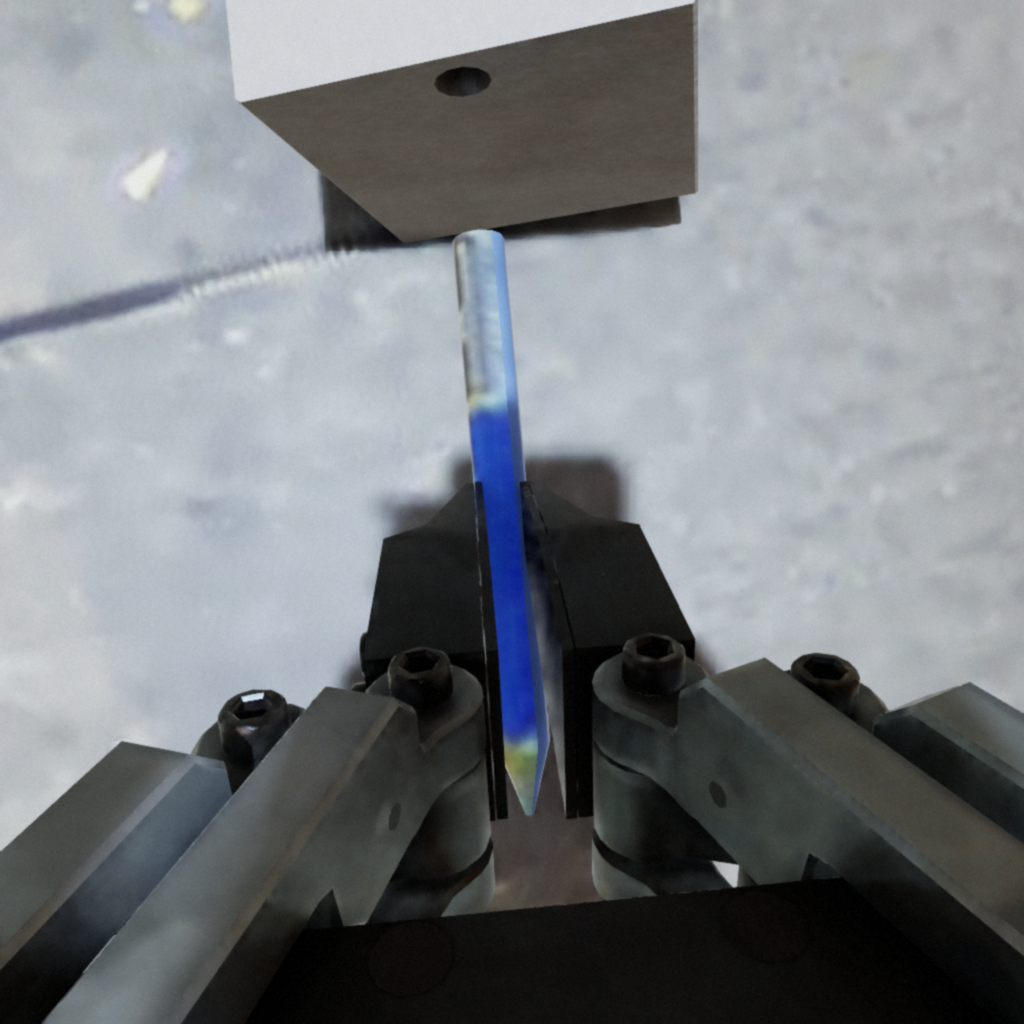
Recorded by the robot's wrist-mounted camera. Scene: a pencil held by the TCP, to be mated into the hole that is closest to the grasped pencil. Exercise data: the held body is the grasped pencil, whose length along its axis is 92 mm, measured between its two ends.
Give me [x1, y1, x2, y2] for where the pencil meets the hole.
[180, 0, 640, 460]
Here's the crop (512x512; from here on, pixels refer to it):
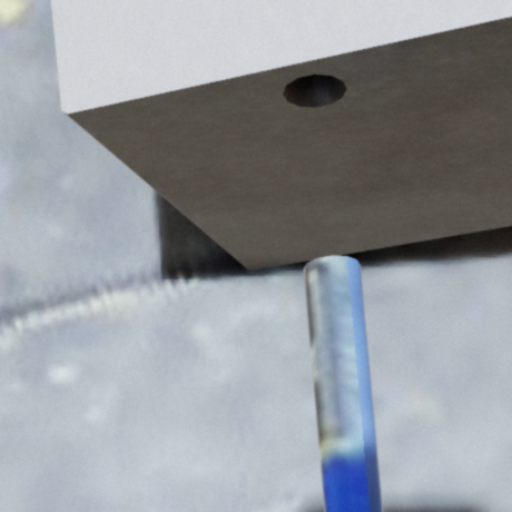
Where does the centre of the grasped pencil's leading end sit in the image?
(332, 267)
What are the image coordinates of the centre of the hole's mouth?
(314, 91)
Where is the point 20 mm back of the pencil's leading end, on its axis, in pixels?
(344, 401)
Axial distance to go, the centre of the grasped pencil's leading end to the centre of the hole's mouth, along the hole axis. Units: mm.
25 mm
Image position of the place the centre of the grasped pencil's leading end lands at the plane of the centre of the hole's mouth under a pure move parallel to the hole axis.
(315, 97)
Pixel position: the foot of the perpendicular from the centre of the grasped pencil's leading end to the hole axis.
(331, 263)
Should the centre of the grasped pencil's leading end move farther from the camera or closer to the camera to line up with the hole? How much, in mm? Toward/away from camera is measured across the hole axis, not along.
2 mm closer
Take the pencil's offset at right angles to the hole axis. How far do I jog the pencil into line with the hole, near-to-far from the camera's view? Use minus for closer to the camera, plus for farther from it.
-2 mm
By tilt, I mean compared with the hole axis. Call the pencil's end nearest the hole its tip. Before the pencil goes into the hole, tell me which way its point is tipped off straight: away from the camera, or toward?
Away
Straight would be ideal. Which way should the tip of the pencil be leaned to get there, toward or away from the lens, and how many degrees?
Toward the lens, 4°
